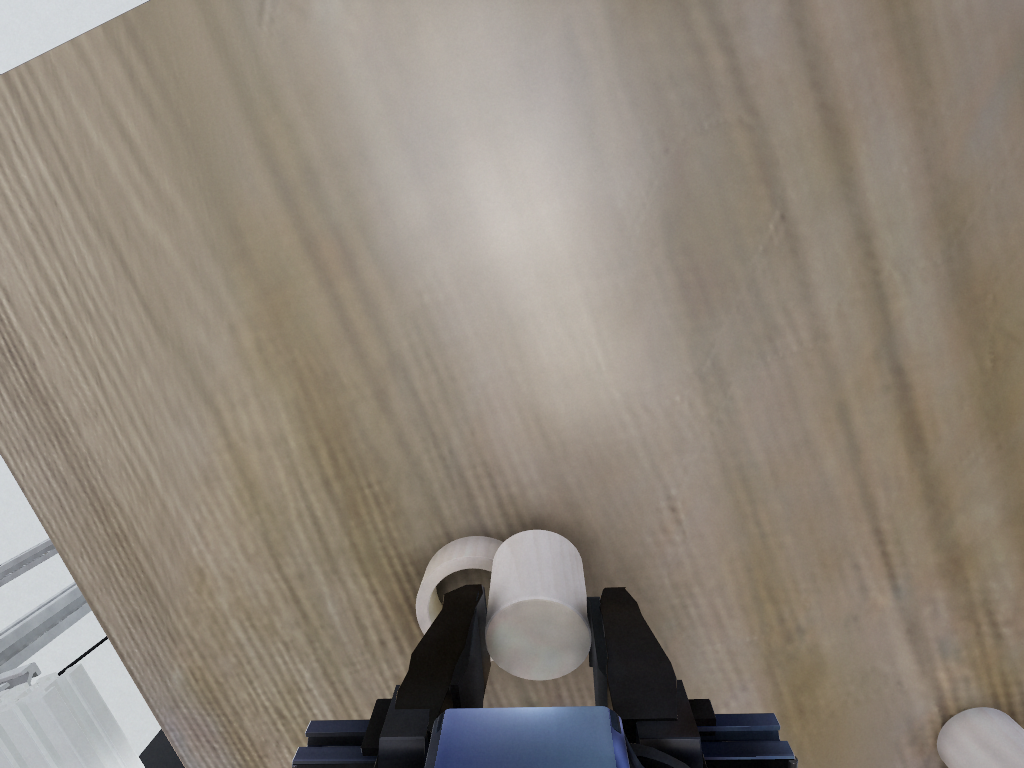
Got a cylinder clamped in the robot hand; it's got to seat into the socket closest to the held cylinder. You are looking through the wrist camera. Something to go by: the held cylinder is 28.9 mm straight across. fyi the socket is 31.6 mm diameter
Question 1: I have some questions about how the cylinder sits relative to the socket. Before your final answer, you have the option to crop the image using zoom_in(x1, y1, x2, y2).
zoom_in(330, 390, 700, 760)
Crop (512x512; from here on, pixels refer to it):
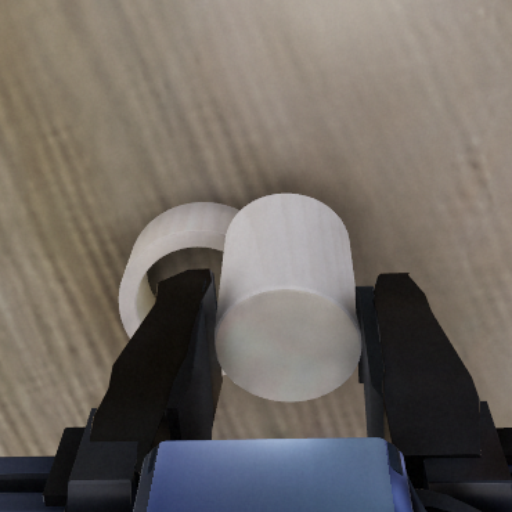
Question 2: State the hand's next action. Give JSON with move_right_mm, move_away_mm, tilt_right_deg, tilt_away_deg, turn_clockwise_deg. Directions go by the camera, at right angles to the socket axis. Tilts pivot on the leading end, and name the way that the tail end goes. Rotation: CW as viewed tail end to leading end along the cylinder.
{"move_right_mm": -19.5, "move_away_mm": 22.2, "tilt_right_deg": 0, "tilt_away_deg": -8, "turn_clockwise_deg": 0}
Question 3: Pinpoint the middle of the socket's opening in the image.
(200, 306)
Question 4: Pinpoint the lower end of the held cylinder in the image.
(287, 245)
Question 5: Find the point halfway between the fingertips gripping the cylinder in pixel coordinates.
(287, 311)
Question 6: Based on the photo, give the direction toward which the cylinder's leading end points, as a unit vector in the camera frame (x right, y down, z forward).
[0.04, -0.33, 0.94]
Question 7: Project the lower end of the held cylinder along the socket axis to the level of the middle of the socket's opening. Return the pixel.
(286, 232)
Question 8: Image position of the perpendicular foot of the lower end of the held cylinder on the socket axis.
(197, 322)
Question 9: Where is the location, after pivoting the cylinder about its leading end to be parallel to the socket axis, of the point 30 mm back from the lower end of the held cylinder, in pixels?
(288, 330)
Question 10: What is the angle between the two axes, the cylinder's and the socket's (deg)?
7.6°
